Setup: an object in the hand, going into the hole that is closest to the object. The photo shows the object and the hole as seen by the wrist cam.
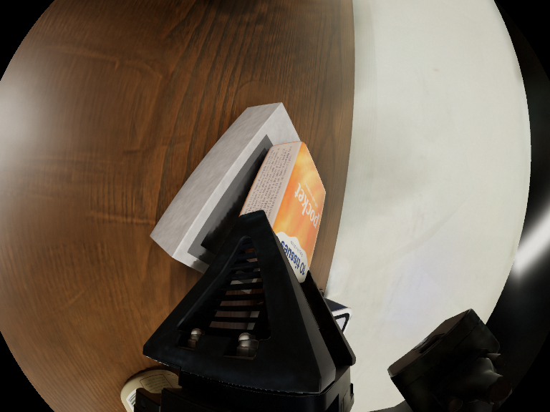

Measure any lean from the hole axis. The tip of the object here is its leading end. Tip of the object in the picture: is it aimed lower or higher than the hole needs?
lower
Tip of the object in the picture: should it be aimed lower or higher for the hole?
higher
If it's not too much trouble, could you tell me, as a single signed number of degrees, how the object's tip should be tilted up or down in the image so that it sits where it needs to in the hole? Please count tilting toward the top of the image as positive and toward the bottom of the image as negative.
+11°
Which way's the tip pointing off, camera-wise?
Toward the camera.
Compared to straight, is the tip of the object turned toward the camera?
Yes
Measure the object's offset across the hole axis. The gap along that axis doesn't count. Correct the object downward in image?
Yes
